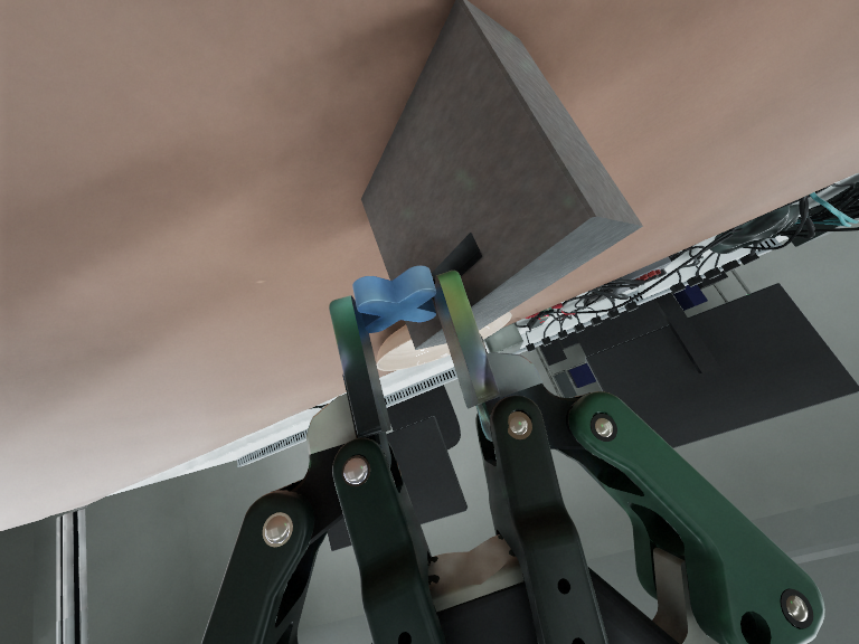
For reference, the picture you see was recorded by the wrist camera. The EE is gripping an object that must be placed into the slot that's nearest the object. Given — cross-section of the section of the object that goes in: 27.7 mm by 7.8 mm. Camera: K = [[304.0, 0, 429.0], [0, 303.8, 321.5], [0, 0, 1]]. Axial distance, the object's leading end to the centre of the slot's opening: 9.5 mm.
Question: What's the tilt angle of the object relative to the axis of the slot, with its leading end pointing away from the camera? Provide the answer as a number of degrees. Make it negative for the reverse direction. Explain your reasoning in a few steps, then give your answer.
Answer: If it were straight, the object would be seen about 52° from end-on
It's seen about 43° from end-on
Its rear end leans 52 - 43 = 9° towards the camera, so its leading end points away from the camera
So: 9
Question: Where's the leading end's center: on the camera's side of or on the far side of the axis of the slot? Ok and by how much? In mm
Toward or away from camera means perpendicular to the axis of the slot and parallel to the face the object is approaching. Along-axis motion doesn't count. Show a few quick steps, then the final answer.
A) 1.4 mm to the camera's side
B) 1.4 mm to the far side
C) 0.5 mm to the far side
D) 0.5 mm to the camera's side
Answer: Leading end at (429, 308), slot at (450, 269)
Gap along the axis ≈ 9.5 mm
Pushed straight in, it lands at (450, 306)
Its miss has a component of 2.5 px away from the camera
Scale that way ≈ 1.85 px/mm
Offset = 2.5 / 1.85 = 1.4 mm
So: B
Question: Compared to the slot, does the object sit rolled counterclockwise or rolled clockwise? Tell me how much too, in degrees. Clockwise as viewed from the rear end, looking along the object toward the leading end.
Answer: clockwise, 1°
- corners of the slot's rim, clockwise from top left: (471, 231), (482, 256), (433, 301), (425, 279)
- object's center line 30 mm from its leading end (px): (356, 295)
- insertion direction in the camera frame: [0.79, -0.12, 0.61]
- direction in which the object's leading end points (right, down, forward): [0.68, 0.09, 0.73]
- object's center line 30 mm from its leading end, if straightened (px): (348, 317)
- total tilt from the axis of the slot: 15°
